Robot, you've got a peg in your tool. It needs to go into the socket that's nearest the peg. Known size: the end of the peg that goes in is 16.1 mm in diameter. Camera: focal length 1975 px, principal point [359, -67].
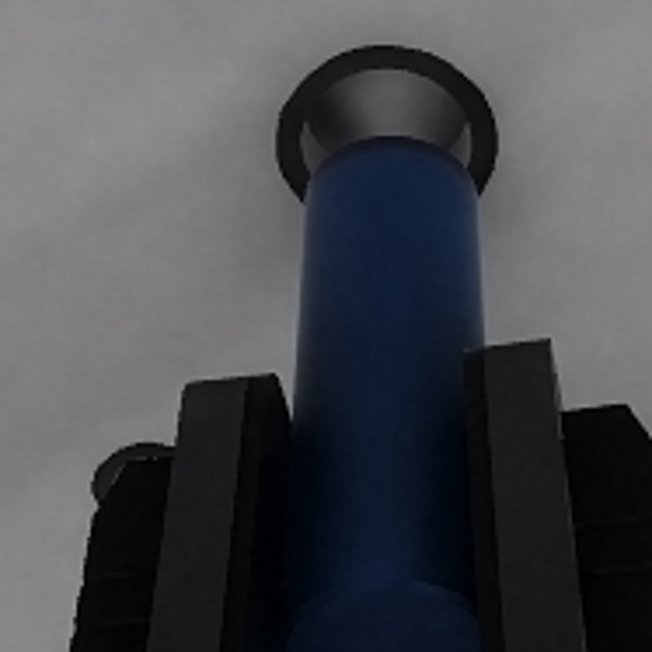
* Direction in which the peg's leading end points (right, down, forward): [0.02, -0.54, 0.84]
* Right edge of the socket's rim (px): [472, 144]
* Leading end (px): [391, 199]
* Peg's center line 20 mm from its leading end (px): [389, 354]
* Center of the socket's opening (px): [386, 144]
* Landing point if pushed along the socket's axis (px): [391, 140]

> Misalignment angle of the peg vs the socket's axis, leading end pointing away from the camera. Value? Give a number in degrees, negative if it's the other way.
-9

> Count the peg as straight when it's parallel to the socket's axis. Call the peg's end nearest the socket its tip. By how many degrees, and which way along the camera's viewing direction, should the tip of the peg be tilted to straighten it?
9° away from the camera

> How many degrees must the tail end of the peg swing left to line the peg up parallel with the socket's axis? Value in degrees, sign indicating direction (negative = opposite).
0
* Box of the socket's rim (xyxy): [300, 68, 472, 217]
